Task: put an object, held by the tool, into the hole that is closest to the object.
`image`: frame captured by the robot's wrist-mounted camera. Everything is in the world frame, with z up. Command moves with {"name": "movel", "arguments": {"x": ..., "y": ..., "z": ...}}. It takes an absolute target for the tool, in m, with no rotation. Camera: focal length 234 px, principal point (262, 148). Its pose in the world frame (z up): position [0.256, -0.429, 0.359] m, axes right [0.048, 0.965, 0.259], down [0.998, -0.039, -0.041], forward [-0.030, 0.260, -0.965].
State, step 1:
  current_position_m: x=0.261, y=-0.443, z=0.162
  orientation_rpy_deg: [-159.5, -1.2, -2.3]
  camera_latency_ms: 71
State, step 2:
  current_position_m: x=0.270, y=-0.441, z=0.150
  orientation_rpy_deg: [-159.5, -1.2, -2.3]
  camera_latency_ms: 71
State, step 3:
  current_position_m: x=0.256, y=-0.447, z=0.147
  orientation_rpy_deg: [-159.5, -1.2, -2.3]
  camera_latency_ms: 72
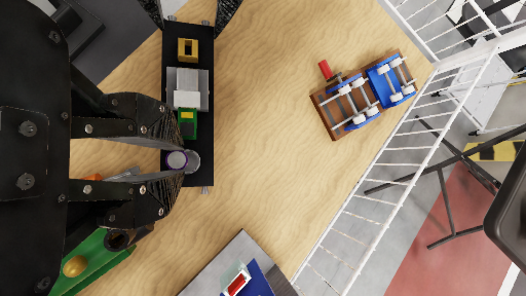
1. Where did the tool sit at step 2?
x=0.270, y=-0.441, z=0.150
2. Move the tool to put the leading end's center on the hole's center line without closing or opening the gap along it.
{"name": "movel", "arguments": {"x": 0.258, "y": -0.439, "z": 0.147}}
